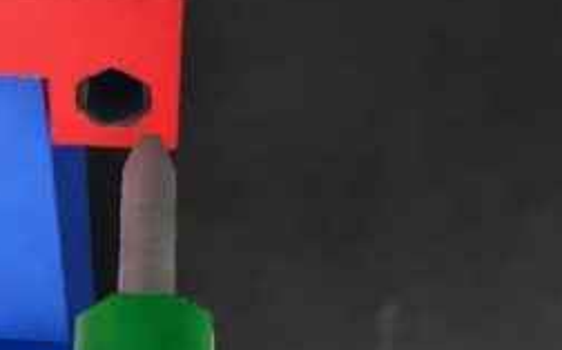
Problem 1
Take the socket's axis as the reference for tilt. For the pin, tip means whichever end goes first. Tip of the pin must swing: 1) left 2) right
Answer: 2
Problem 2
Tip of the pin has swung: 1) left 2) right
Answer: 1
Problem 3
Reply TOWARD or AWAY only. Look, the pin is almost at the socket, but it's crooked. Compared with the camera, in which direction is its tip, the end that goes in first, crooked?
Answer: TOWARD
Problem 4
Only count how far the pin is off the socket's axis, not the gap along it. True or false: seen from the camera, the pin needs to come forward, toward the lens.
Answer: False
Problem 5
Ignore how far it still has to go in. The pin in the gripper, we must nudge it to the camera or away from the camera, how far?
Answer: Away from the camera, 3.1 mm.
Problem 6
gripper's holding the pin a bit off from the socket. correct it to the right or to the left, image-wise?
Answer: to the left
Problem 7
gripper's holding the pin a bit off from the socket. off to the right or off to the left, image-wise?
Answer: to the right
